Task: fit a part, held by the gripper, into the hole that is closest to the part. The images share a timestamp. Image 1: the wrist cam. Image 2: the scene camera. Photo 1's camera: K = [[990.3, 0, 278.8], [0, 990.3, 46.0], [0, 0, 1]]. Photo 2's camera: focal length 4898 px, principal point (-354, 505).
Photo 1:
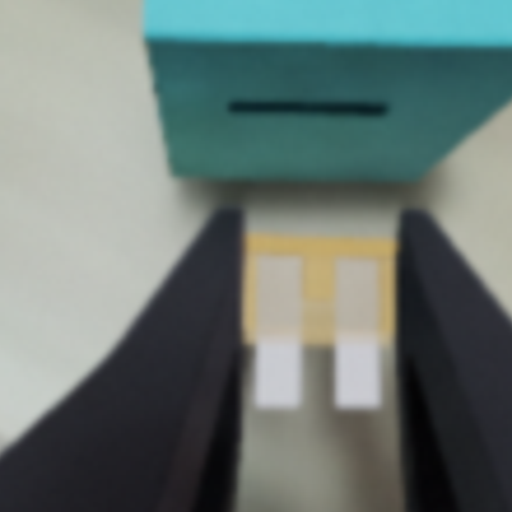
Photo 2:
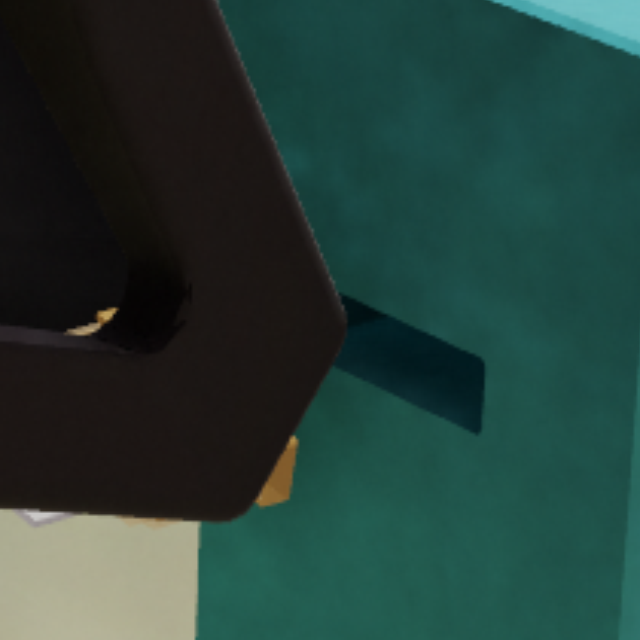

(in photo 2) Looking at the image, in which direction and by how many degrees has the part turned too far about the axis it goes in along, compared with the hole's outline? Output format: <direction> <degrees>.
clockwise 9
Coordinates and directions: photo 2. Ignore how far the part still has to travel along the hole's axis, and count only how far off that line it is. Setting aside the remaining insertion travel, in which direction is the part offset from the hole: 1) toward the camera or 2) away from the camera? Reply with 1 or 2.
1
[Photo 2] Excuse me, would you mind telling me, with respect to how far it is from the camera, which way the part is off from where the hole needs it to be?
Too near the camera
